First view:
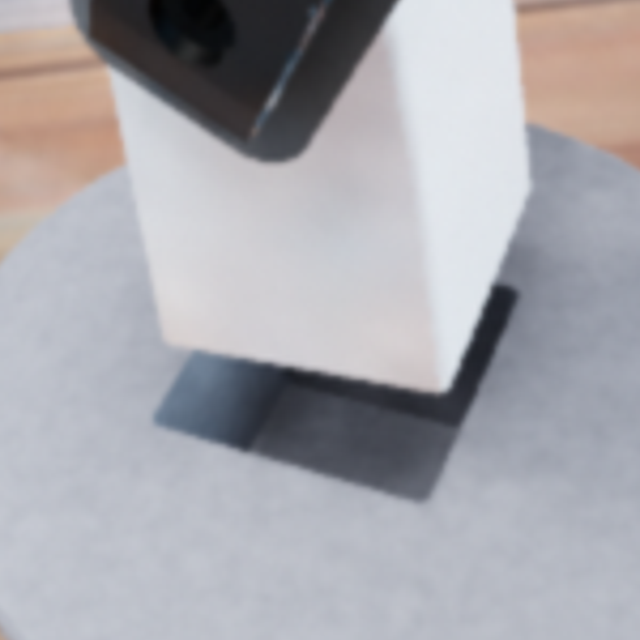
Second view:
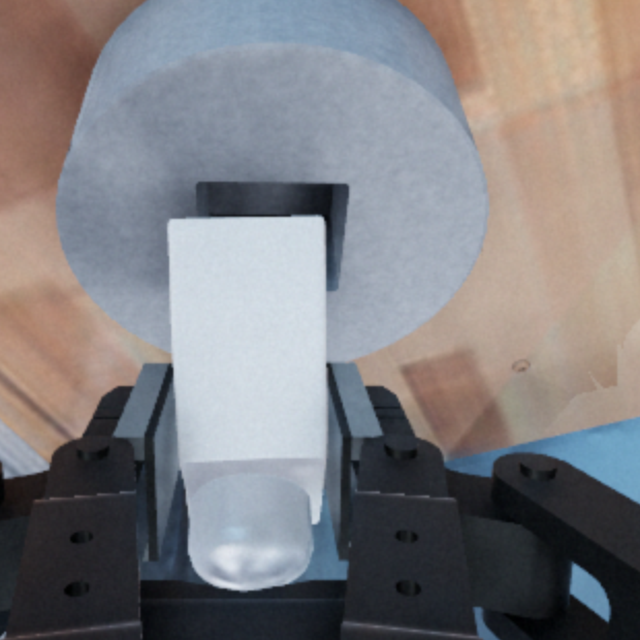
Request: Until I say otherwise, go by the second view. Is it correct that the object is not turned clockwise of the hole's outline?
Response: Yes
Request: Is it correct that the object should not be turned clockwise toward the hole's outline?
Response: No
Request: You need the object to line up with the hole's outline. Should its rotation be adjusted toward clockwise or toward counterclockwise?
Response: It should be adjusted toward clockwise.
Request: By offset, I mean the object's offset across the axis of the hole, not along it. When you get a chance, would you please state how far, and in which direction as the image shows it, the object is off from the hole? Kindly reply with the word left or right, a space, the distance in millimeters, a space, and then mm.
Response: left 5.4 mm
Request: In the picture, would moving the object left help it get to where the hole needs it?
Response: No
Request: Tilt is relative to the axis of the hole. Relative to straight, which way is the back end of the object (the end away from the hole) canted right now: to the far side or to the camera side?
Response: Far side
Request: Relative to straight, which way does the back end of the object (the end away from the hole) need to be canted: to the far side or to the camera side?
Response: Camera side
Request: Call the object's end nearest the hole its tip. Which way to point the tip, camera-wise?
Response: Away from the camera.
